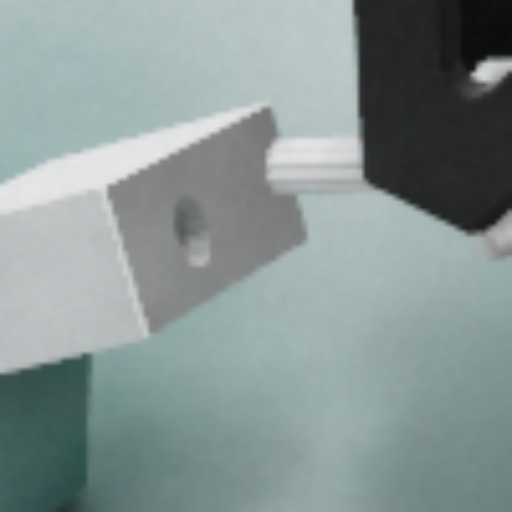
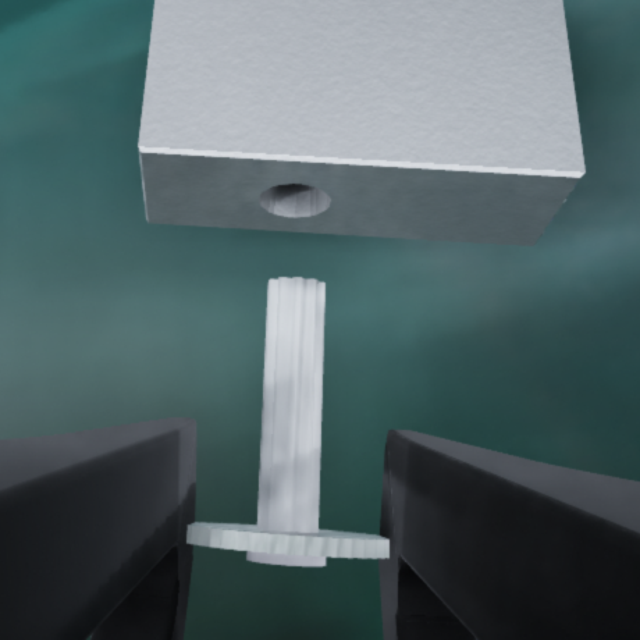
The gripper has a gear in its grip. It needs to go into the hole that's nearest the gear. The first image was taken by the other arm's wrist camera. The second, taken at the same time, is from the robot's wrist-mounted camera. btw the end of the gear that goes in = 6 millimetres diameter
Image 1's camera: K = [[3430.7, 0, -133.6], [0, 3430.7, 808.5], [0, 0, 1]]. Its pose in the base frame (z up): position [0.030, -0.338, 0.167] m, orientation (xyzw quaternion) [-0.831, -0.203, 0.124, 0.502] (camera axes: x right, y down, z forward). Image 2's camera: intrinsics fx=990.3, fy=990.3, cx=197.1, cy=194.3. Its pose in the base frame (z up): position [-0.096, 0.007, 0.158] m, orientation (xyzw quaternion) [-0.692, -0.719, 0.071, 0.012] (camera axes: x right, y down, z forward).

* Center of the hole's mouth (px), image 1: [192, 231]
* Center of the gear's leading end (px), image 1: [277, 167]
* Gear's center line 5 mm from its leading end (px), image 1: [319, 165]
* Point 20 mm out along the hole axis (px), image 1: [353, 190]
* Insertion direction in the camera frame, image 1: [-0.82, 0.13, 0.55]
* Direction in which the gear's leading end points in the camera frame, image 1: [-0.87, -0.06, 0.49]
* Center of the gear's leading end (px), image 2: [296, 282]
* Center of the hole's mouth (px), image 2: [294, 201]
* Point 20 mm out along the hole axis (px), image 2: [290, 370]
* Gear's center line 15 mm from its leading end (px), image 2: [291, 430]
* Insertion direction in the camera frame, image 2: [0.07, -0.88, 0.47]
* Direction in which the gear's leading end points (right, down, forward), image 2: [0.06, -0.96, 0.28]
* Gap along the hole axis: 12 mm
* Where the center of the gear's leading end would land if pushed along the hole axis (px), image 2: [299, 182]
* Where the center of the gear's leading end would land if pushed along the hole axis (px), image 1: [181, 192]
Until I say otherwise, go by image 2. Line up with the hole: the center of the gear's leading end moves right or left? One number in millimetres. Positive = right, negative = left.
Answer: 0
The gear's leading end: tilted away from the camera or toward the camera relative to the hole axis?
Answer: Toward
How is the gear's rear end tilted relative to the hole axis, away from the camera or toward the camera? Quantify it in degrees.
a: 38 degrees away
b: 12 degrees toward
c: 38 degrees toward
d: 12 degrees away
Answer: d
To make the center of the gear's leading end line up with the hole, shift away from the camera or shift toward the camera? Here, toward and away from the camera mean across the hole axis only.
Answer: Away
